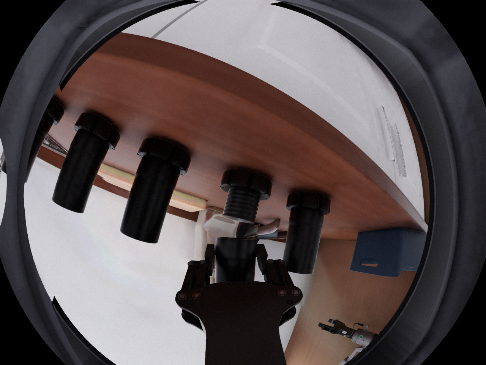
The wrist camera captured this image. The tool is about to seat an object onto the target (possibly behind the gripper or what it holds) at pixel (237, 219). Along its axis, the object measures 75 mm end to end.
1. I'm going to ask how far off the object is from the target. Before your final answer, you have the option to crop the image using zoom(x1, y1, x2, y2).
zoom(180, 190, 280, 290)
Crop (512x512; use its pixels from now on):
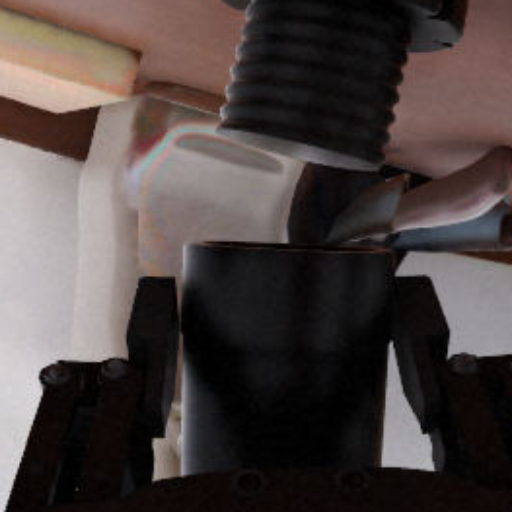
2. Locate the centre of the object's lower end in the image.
(289, 246)
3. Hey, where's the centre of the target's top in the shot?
(297, 151)
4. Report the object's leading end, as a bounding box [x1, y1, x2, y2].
[184, 240, 395, 251]
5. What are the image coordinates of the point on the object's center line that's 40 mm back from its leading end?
(282, 434)
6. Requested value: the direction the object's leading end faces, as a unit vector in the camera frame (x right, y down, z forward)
[0.04, -0.96, 0.28]
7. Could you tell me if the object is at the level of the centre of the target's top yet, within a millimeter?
no
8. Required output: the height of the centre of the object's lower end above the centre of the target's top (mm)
19.3 mm
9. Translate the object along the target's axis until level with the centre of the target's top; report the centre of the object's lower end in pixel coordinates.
(311, 155)
